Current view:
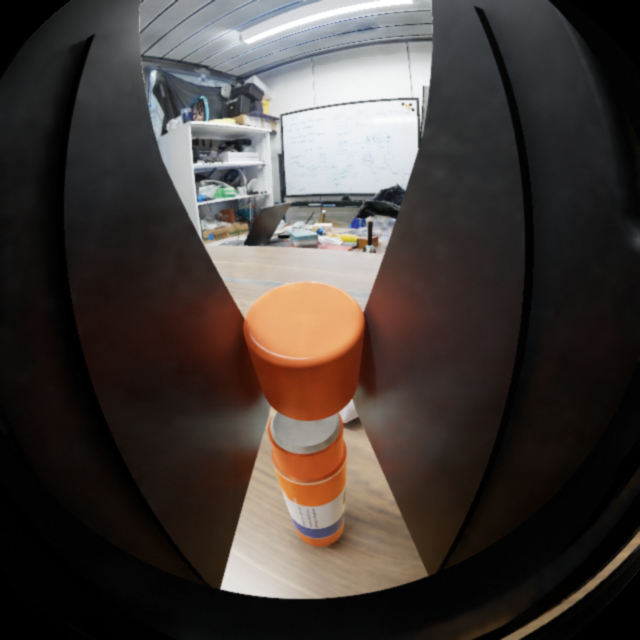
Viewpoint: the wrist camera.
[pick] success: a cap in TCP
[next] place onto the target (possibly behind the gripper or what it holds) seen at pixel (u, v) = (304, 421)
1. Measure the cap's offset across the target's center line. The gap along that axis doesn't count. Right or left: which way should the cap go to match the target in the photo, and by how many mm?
Left, 2.8 mm
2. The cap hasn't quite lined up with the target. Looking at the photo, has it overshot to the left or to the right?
It has overshot to the right.
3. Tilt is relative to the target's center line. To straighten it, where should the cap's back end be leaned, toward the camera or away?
It should be leaned away from the camera.
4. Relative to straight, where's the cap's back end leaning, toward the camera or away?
It's leaning toward the camera.
